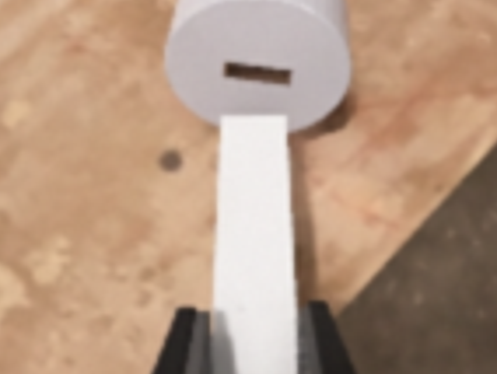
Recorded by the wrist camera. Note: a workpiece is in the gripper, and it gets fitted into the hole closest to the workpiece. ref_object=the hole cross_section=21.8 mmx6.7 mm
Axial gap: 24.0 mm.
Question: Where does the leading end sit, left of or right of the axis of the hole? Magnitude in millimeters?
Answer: 0 mm
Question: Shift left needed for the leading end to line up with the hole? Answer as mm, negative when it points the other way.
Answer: 0
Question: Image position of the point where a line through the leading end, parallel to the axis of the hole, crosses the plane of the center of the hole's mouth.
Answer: x=258, y=72
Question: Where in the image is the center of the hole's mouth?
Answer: x=257, y=73
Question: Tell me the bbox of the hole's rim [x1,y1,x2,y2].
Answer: [226, 62, 289, 84]
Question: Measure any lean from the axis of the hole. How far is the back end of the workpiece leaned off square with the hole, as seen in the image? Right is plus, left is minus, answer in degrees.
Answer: 4°
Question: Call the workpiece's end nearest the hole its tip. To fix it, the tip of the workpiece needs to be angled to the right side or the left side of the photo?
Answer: It needs to be angled to the right side.
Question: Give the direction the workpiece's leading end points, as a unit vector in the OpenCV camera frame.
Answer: [-0.02, -0.75, 0.66]
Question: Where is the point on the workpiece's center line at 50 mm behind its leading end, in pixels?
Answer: x=254, y=254
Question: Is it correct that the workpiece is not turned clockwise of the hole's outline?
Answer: Yes
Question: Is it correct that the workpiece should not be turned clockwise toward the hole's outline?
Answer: No
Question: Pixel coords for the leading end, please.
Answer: x=253, y=121
